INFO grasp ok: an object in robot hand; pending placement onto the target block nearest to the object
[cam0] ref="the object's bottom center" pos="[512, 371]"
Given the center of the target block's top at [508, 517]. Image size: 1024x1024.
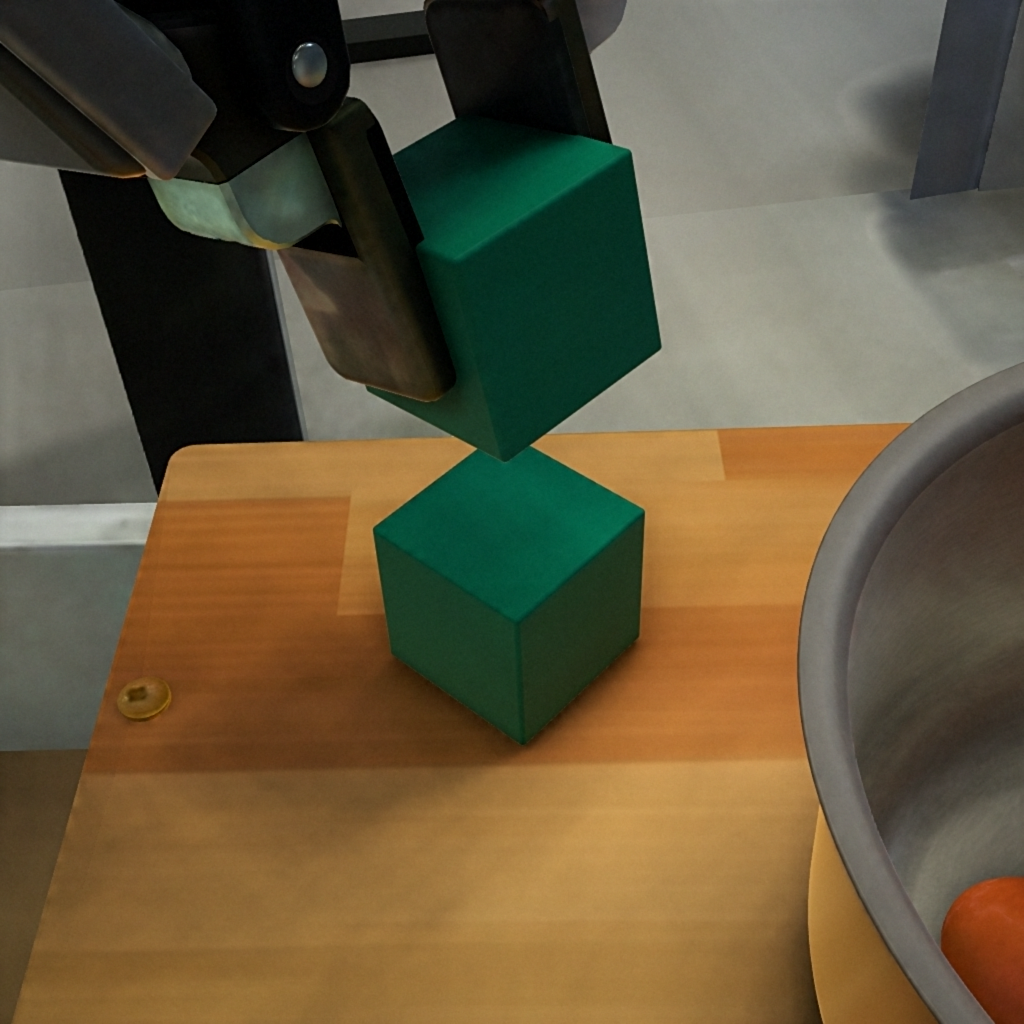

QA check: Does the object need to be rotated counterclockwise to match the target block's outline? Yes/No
Yes

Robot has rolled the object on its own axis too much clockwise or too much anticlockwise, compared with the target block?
clockwise

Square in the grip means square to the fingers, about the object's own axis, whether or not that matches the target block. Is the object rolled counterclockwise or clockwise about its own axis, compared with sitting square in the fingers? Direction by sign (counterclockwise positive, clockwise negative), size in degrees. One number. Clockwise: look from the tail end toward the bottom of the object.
-5

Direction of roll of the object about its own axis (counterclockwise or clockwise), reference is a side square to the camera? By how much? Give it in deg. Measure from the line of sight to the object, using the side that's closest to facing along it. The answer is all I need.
counterclockwise, 35°

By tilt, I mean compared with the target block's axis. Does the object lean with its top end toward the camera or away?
away

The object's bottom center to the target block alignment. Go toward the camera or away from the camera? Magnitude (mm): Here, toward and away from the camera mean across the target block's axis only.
0 mm

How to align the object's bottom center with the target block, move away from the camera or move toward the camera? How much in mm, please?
0 mm

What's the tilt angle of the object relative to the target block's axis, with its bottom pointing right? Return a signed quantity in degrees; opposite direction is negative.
9

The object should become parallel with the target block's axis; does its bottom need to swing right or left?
left

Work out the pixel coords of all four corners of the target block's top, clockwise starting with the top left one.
[369, 525], [502, 427], [647, 509], [515, 622]

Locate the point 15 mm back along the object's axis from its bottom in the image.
[489, 276]

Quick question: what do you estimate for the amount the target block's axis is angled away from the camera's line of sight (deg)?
46°

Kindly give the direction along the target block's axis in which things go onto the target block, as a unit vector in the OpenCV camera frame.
[0.03, 0.72, 0.70]

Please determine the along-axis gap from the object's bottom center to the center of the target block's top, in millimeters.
27 mm

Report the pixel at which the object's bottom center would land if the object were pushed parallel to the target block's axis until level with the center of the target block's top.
[518, 515]
